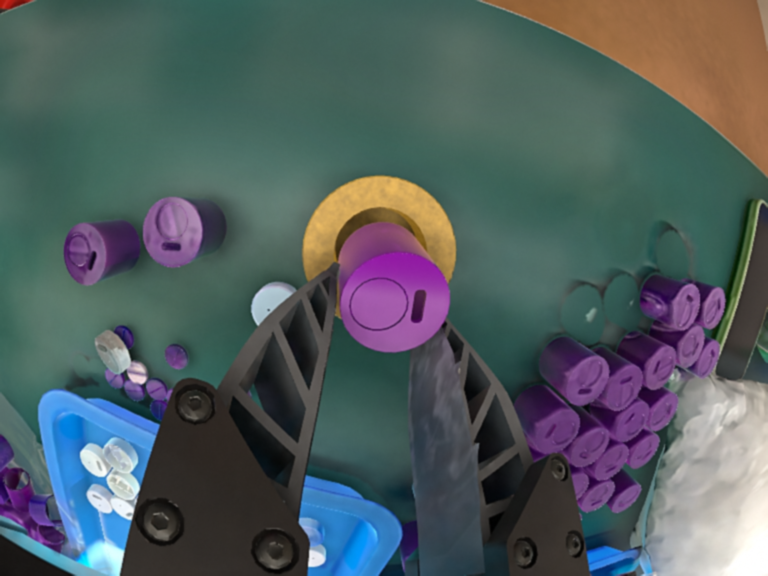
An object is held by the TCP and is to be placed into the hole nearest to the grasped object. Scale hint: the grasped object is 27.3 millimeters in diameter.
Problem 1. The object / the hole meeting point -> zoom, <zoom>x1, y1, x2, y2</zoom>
<zoom>280, 170, 460, 350</zoom>
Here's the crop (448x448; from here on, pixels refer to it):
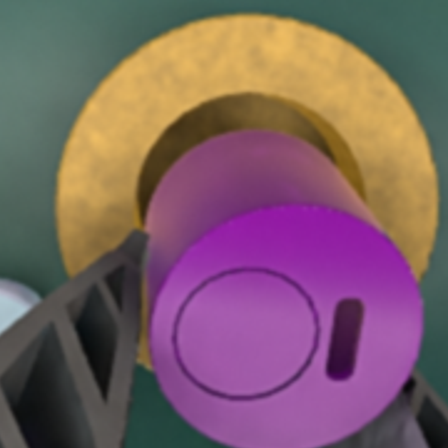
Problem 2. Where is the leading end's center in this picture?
(251, 233)
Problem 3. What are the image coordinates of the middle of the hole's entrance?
(251, 210)
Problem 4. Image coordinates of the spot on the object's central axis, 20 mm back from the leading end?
(274, 296)
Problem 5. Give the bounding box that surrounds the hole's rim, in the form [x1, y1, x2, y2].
[133, 92, 365, 323]
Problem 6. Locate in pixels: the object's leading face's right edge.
(356, 230)
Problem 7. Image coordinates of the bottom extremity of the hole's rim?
(251, 324)
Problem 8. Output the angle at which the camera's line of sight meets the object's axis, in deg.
21
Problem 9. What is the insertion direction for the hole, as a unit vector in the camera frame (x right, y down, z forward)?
[-0.10, -0.22, 0.97]
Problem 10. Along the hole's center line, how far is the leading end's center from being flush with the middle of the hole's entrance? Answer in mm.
Can't tell exactly from nearly end-on: probably 0 to 10 mm. A look from the side would help.
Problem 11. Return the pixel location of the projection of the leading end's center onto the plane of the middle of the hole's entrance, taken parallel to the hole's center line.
(248, 226)
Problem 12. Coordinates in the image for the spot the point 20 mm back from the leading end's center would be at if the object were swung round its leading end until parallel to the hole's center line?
(269, 261)
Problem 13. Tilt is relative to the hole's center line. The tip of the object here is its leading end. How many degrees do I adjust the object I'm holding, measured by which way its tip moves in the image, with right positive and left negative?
2°
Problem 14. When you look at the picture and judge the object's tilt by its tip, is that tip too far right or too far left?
The tip is too far left.
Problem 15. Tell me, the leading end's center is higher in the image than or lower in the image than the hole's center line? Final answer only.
Lower
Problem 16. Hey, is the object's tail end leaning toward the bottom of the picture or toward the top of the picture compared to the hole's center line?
Down
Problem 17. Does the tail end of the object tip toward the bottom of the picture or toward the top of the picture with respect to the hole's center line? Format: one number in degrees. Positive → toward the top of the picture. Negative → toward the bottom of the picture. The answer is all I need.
-11
